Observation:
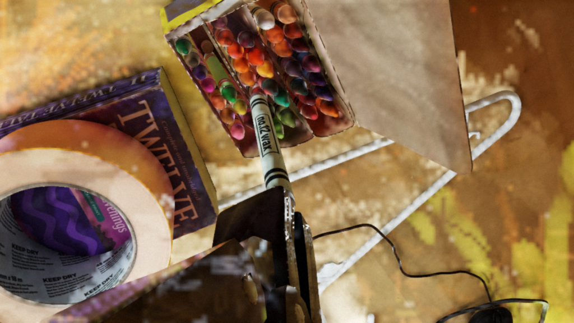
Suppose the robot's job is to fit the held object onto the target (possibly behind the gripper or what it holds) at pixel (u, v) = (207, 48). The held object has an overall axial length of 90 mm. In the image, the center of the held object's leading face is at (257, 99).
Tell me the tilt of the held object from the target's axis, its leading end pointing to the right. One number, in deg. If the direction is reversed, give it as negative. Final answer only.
8.0

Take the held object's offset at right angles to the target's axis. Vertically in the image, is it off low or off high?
Low

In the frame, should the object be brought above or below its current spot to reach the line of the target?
Above

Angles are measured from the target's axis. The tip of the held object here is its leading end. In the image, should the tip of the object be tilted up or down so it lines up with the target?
down

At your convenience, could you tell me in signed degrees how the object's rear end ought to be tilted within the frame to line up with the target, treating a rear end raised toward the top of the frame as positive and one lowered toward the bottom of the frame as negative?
+3.3°
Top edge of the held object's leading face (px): (257, 91)
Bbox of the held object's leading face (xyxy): [249, 91, 265, 106]
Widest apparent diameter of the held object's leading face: 17 px
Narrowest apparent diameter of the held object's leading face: 15 px
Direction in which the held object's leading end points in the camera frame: [-0.15, -0.51, 0.84]
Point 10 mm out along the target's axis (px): (209, 51)

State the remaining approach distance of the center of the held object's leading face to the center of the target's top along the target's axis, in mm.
Can't tell exactly when looking along the axis: roughly 89 to 119 mm. A look from the side would settle it.
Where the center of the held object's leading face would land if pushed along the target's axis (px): (224, 51)
